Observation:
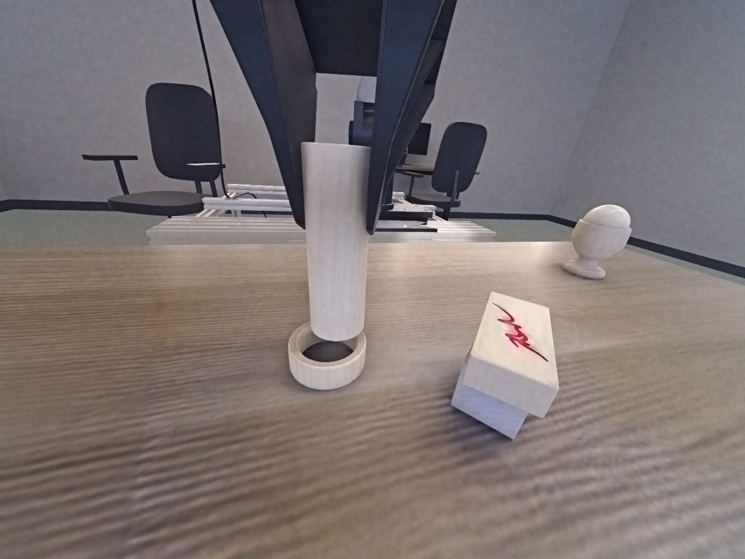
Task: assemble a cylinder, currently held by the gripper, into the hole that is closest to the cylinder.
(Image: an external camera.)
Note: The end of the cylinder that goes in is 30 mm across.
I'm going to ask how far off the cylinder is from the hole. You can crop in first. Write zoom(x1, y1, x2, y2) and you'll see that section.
zoom(160, 110, 520, 470)
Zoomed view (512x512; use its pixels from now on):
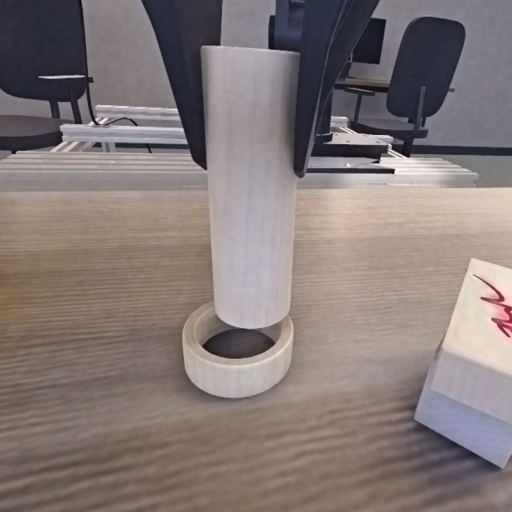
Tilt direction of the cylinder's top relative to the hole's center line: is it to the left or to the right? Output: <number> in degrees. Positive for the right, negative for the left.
-1
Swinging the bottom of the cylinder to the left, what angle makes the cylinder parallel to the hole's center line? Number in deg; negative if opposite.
1
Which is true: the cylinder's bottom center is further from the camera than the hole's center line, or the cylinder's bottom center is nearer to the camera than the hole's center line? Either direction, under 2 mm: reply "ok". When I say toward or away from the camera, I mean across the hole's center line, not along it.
Further
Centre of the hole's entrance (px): (239, 326)
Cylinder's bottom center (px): (252, 304)
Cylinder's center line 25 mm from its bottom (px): (253, 249)
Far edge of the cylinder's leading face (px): (252, 284)
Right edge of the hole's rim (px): (282, 325)
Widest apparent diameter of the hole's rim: 88 px
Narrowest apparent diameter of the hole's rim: 56 px
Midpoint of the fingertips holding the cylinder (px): (252, 169)
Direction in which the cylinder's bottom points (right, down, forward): [-0.06, 0.90, 0.43]
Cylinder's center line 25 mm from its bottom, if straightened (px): (254, 249)
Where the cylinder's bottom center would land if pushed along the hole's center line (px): (252, 313)
